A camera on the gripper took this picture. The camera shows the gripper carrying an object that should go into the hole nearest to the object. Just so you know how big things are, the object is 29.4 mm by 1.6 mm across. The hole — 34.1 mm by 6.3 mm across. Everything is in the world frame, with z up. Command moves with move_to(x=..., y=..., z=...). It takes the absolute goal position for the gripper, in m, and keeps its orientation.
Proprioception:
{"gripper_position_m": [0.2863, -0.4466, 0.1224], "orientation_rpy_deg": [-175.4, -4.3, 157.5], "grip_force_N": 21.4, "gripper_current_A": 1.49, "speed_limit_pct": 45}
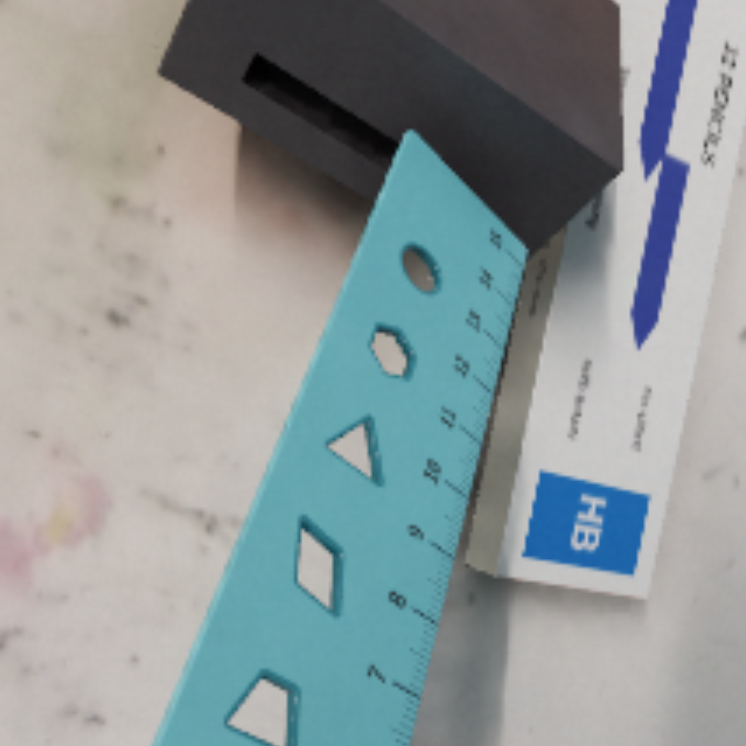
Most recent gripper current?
1.49 A
